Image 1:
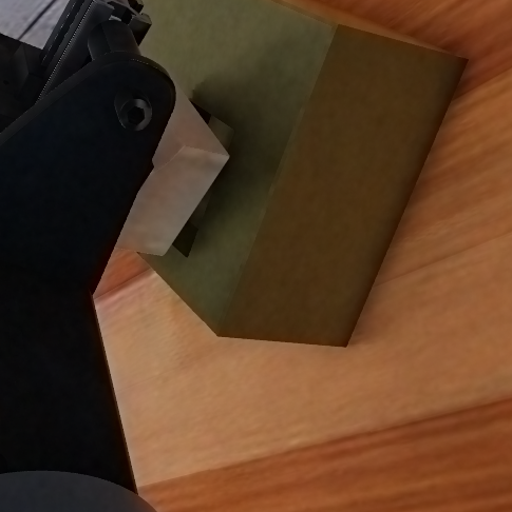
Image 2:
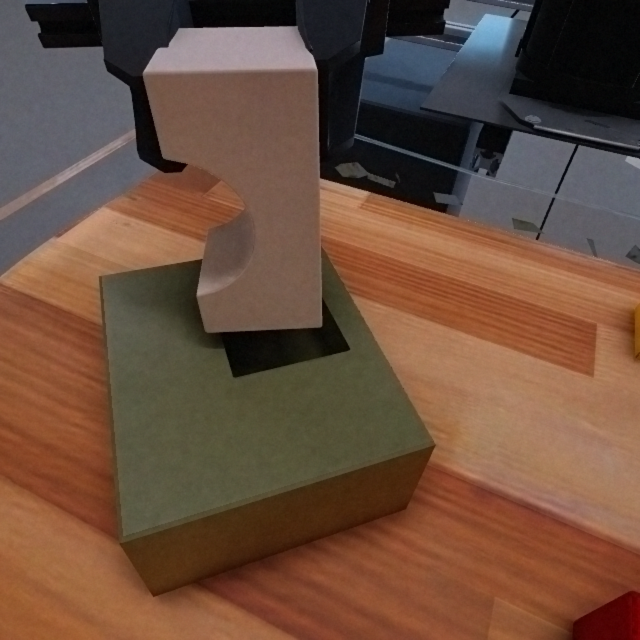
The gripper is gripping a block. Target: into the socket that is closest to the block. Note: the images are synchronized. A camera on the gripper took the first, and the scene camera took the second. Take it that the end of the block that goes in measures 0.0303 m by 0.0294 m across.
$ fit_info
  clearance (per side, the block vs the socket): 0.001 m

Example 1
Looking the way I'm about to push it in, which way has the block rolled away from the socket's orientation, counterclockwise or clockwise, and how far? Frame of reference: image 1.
Clockwise, 16°.
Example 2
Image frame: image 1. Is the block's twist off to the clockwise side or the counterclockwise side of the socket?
clockwise
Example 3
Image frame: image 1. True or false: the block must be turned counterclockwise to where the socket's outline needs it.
True
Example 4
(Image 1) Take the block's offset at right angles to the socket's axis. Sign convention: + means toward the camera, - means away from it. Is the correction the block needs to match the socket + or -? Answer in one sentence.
The correction is -.
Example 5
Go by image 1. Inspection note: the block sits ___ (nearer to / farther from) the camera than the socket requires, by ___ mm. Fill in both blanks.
Nearer to, 6 mm
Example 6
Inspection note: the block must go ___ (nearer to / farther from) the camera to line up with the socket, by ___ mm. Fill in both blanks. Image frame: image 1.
Farther from, 6 mm
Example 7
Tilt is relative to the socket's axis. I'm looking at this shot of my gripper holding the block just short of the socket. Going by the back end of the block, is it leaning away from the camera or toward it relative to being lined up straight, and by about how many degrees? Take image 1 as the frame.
Toward the camera, 4°
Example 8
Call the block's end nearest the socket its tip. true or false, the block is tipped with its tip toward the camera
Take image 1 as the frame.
false
